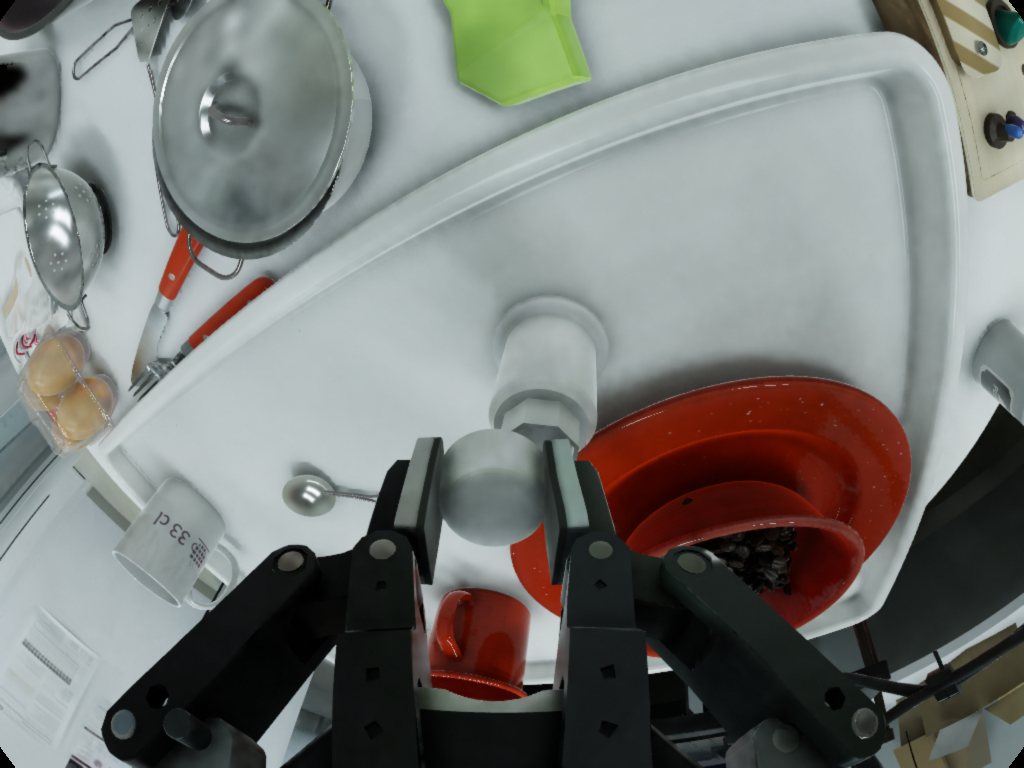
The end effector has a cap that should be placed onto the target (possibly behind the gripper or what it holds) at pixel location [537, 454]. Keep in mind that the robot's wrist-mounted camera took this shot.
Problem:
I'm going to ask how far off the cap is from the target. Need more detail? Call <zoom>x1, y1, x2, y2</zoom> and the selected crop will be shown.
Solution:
<zoom>380, 370, 620, 610</zoom>
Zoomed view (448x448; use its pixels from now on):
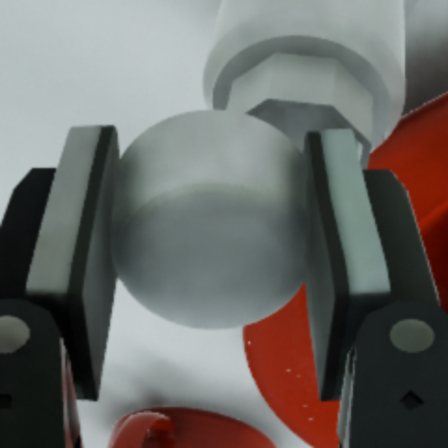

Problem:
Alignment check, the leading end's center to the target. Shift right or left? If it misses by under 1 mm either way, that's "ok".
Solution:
right

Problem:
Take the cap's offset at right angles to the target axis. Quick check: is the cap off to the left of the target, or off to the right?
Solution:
It's off to the left.

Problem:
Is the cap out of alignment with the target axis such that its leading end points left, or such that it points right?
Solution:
left

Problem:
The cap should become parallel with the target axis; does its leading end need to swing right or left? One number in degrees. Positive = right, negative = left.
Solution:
8

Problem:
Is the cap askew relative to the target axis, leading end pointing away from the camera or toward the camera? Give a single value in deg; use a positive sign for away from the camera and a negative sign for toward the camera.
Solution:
14

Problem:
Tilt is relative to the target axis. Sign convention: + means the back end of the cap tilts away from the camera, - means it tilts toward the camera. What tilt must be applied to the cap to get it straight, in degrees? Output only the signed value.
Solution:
+14

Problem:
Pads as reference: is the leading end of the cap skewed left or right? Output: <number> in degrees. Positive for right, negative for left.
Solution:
0

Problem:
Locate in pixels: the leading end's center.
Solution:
(212, 199)

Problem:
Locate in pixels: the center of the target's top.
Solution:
(294, 158)

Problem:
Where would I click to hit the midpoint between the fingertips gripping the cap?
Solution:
(213, 170)

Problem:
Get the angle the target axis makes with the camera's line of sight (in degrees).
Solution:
44

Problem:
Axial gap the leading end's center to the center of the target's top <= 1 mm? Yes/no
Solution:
no

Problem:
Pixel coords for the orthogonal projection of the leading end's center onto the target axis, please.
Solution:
(288, 207)

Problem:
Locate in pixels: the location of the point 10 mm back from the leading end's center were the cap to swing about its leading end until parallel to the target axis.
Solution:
(202, 247)

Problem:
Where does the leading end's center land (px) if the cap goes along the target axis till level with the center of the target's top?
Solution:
(223, 151)
